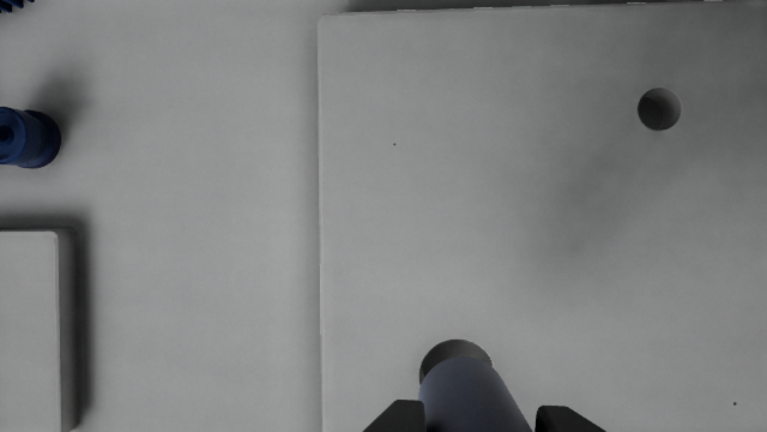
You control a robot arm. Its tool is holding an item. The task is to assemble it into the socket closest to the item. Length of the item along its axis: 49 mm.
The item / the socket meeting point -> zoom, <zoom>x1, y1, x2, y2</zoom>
<zoom>330, 192, 570, 432</zoom>
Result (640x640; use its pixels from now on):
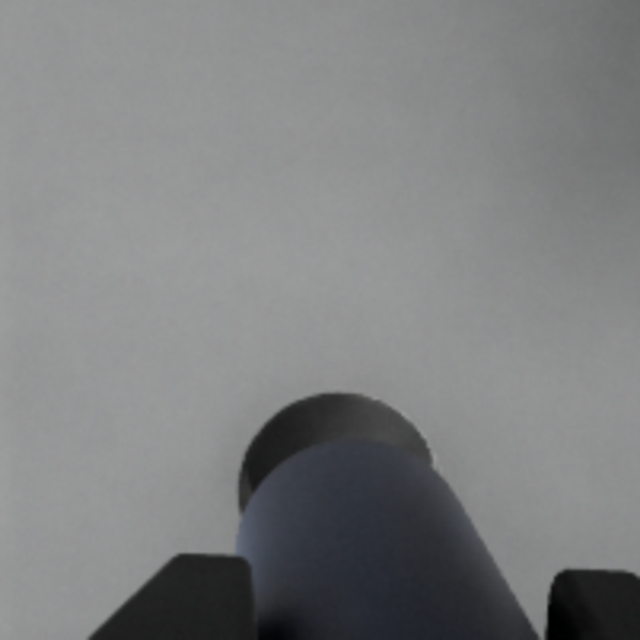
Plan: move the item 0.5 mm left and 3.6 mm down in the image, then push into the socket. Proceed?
No. Swing the item's tail end 4° left, pivoting on its leading end. Then make that move, and slide it straight in.
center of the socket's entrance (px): [340, 493]
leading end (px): [353, 556]
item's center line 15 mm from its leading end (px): [374, 618]
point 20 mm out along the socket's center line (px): [343, 557]
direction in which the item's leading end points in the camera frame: [0.02, 0.00, 1.00]
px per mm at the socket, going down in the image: 12.0
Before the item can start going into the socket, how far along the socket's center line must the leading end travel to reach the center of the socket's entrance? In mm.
Hard to tell from nearly end-on: roughly 19 to 38 mm. A look from the side would settle it.
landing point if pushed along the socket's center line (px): [346, 450]
